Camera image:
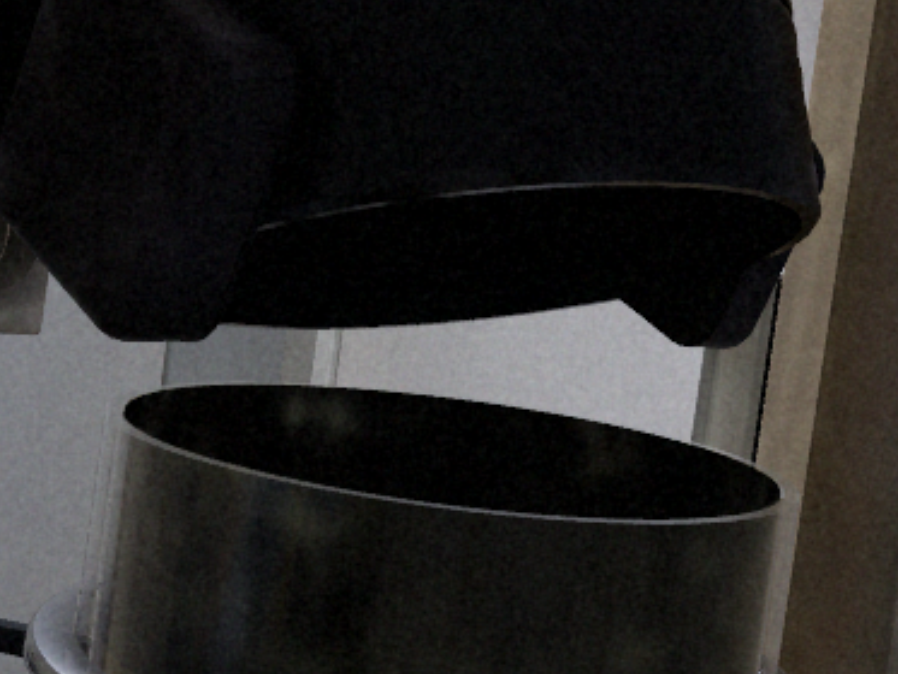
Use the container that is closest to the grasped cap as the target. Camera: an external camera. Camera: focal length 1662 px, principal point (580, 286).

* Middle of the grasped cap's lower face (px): (479, 268)
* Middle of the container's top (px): (458, 441)
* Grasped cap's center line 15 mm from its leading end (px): (460, 91)
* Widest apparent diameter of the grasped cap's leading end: 701 px
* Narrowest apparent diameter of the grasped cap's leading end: 133 px
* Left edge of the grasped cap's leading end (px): (129, 302)
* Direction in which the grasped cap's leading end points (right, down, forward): [0.11, 0.98, -0.17]
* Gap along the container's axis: 12.4 mm
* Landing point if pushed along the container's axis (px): (458, 417)
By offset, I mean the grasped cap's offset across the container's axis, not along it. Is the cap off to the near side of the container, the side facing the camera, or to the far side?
far
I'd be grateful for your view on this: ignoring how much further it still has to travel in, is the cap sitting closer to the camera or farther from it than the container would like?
farther
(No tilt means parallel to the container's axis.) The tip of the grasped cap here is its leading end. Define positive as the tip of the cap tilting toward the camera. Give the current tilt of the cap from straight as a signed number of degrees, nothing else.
14.0
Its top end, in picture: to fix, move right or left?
right
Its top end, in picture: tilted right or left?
left
